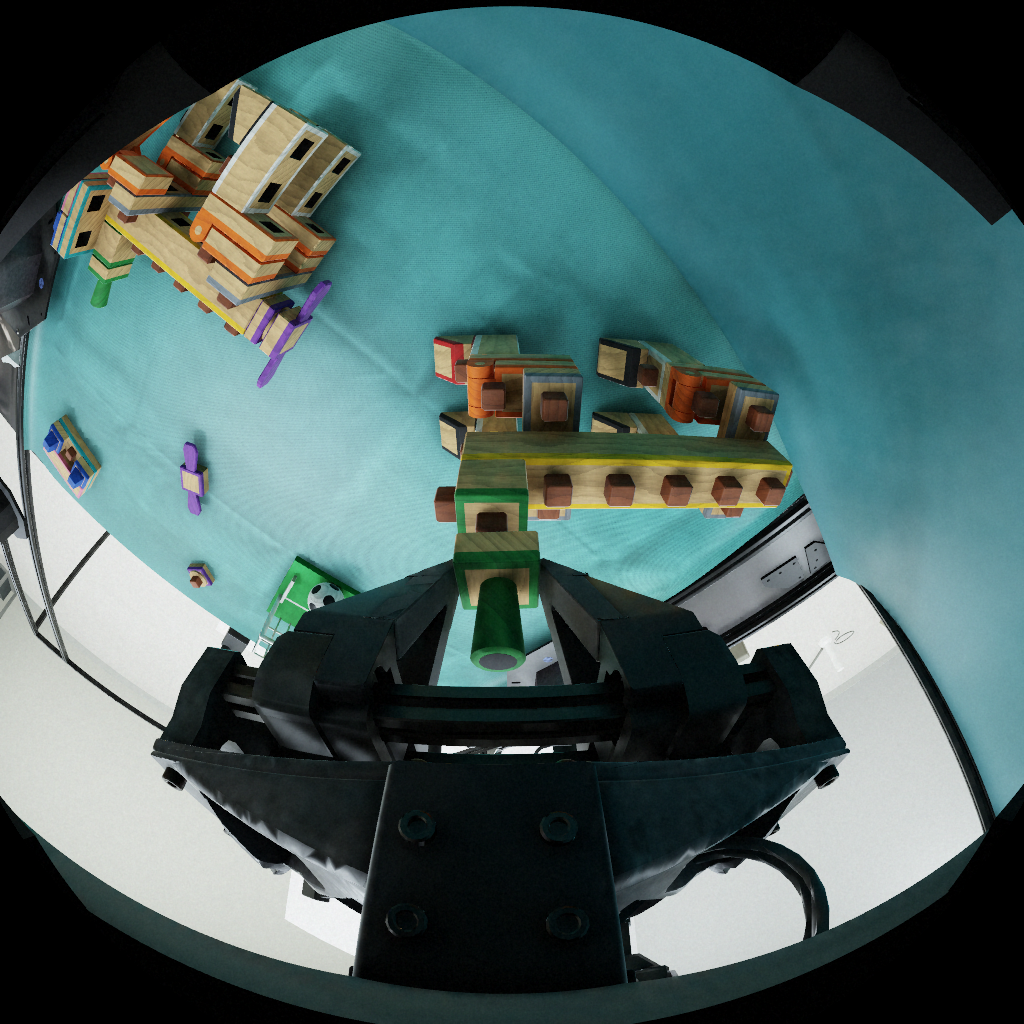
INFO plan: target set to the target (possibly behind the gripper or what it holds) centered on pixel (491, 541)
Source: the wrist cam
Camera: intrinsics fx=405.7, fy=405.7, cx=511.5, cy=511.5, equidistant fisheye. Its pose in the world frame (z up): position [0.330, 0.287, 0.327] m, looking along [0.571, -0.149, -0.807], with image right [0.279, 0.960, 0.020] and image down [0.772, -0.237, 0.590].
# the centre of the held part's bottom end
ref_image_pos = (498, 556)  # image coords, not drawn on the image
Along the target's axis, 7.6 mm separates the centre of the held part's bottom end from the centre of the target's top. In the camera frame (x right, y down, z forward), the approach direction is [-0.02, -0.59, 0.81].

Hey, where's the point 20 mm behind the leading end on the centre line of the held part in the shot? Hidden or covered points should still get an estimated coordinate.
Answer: (498, 597)

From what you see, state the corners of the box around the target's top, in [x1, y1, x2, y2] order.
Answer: [475, 529, 506, 552]

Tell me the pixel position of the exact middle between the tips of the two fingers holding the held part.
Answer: (498, 564)

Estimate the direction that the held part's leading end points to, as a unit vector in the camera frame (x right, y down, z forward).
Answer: [-0.02, -0.68, 0.73]

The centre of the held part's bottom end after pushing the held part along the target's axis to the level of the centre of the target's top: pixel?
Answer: (498, 544)

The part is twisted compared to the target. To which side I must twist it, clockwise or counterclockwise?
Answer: Clockwise

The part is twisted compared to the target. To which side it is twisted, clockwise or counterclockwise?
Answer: Counterclockwise

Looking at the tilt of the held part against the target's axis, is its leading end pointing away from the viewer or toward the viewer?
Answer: Toward

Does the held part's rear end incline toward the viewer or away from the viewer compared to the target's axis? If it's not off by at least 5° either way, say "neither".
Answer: Away

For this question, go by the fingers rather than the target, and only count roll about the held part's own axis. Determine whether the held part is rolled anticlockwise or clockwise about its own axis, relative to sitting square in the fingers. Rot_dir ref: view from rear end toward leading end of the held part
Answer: Anticlockwise

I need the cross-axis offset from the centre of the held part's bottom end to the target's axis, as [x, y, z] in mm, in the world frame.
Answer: [-2.9, -2.2, 0.0]

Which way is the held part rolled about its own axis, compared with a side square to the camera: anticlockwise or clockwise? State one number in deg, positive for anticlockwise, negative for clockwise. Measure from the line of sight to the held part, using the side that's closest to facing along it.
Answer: 3

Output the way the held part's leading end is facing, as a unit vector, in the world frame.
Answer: [-0.11, 0.04, -0.99]

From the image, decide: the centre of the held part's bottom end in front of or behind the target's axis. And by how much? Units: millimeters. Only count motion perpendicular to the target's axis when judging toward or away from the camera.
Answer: 2.0 mm behind

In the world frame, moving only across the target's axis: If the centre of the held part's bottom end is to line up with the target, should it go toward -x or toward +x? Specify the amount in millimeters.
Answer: 2.9 mm -x
